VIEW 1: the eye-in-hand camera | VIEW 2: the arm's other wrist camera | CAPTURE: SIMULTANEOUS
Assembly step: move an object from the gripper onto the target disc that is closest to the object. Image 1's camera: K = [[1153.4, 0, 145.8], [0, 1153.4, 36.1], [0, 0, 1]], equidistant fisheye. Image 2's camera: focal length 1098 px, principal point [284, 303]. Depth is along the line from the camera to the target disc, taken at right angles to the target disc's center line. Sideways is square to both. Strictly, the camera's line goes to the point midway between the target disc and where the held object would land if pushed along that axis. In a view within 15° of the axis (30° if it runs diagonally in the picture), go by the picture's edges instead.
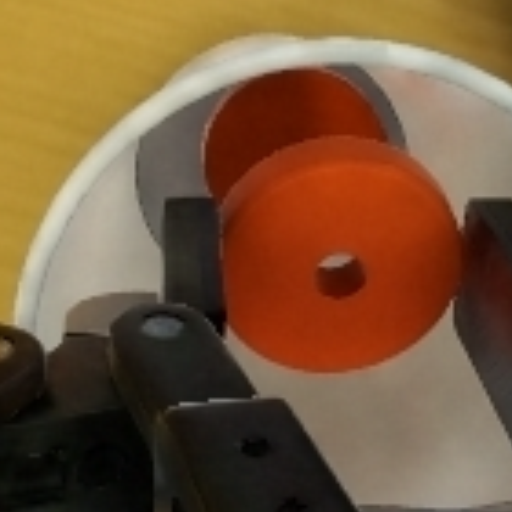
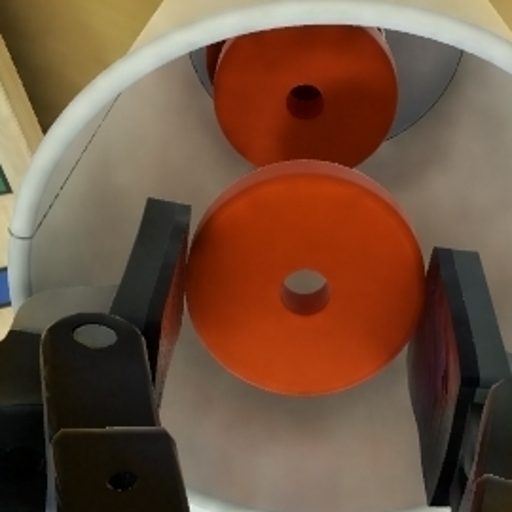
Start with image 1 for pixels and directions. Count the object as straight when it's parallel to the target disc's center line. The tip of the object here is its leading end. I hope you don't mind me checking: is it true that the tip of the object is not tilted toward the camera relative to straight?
No
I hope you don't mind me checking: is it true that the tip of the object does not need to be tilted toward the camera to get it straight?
Yes
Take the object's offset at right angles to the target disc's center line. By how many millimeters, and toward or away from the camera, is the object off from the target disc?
2 mm toward the camera.
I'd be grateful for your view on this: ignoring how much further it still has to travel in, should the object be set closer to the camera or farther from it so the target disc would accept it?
farther
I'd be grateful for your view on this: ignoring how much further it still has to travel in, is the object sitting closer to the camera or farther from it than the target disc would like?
closer
